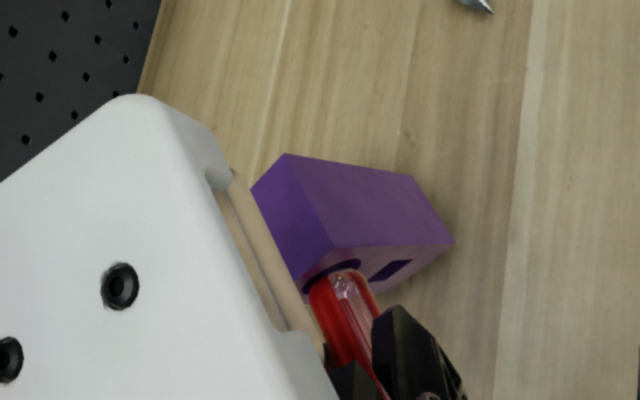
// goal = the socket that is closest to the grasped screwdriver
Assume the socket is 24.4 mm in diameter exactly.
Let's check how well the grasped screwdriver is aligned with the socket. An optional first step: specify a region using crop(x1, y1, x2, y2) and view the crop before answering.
crop(280, 240, 430, 390)
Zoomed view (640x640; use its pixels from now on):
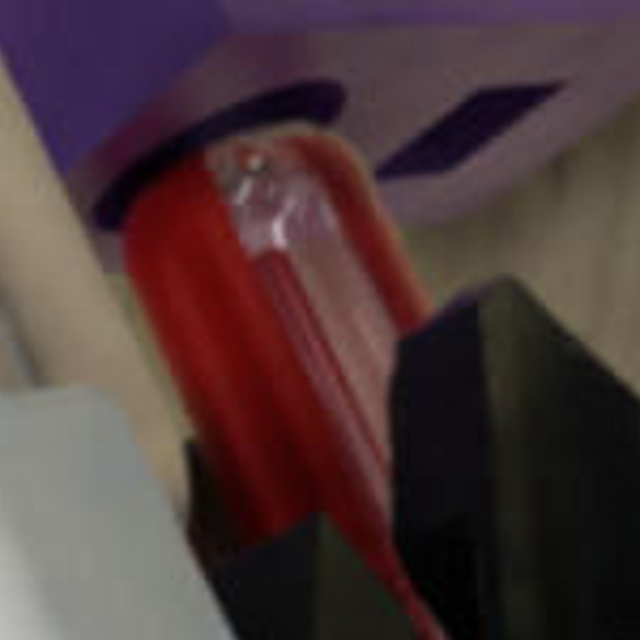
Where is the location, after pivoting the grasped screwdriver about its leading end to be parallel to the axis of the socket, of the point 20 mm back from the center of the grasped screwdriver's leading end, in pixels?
(330, 374)
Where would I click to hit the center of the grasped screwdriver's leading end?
(220, 163)
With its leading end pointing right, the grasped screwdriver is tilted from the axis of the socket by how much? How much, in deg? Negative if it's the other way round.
2.7
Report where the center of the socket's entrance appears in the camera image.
(220, 158)
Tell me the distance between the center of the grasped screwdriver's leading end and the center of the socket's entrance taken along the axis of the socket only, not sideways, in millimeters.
0.4
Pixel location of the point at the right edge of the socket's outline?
(347, 91)
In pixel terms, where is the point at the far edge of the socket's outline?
(238, 192)
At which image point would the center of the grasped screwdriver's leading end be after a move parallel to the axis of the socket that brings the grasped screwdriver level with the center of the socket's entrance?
(218, 159)
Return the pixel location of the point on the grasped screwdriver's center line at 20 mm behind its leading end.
(319, 379)
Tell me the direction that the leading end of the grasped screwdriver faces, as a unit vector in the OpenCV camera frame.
[-0.39, -0.81, 0.43]
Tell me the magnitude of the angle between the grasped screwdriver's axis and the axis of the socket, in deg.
2.9
